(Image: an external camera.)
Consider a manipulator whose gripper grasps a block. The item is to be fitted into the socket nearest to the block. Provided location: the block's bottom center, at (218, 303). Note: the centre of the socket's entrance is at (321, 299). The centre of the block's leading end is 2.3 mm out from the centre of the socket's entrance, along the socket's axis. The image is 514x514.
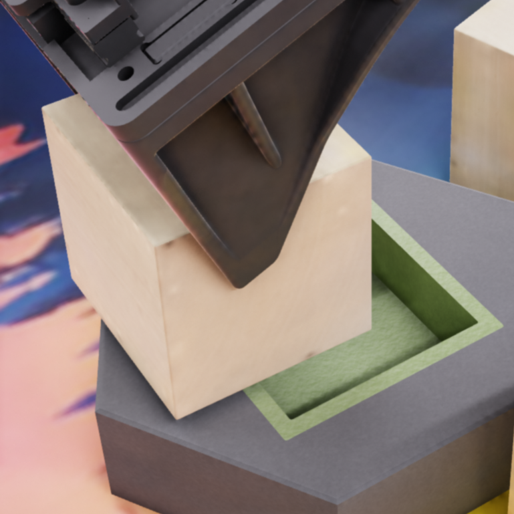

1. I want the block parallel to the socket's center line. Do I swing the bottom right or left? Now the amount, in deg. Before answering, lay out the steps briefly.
Bottom at (218, 303)
10 mm back along its center line: (216, 276)
If it were straight, that would be at (215, 276)
The difference has a component of 0.5 px right
At about 3.88 px/mm, that's 0.5 / 3.88 = 0.1 mm
Its rear end leans asin(0.1 / 10) = 1° that way, so its bottom points left
Answer: 1° right
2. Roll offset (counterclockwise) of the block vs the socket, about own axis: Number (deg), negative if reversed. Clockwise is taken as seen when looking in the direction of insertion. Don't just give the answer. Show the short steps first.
Across its bottom, its midline runs from (121, 346) to (311, 263)
Matched to the socket, that would run from (122, 347) to (310, 261)
So it's rolled about 1° clockwise
Answer: -1
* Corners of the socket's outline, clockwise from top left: (169, 277), (347, 195), (479, 322), (290, 420)
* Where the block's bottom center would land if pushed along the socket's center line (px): (219, 309)
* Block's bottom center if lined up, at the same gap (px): (321, 293)
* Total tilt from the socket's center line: 1°
